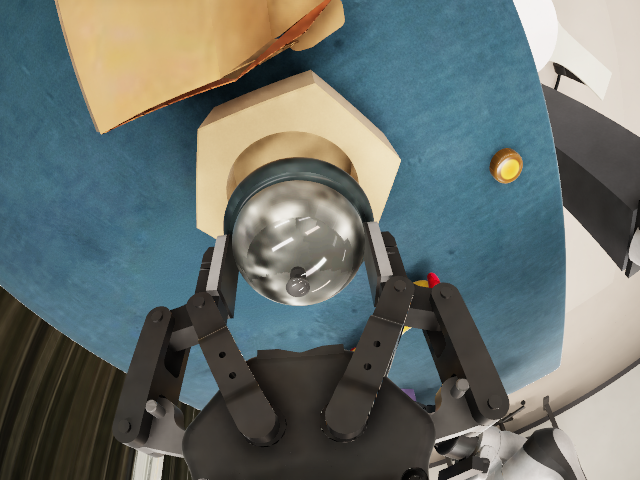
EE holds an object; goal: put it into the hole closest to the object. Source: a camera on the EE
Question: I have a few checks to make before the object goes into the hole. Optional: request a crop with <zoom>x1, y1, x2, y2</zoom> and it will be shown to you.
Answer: <zoom>150, 70, 470, 390</zoom>
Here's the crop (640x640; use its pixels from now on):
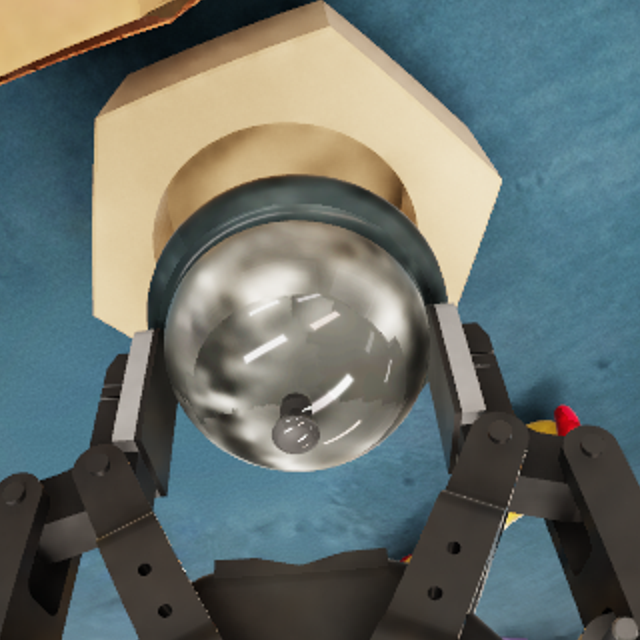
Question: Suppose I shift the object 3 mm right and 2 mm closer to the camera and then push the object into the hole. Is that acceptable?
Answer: Not yet. That move goes the wrong way. Tilt the object's rear end 10 degrees farther from the camera, pivoting on its leading end. Move the object 3 mm left and 2 mm closer to the camera. Then guide it straight in.
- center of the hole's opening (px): [285, 248]
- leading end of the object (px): [297, 320]
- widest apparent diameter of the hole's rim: 266 px
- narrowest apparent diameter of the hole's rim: 228 px
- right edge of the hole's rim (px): [418, 246]
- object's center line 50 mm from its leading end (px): [296, 430]
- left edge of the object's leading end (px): [149, 323]
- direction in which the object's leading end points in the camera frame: [-0.05, -0.48, 0.88]
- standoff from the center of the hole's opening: 34 mm
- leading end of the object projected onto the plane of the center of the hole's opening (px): [294, 254]
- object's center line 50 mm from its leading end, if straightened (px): [304, 460]
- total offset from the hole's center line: 4 mm
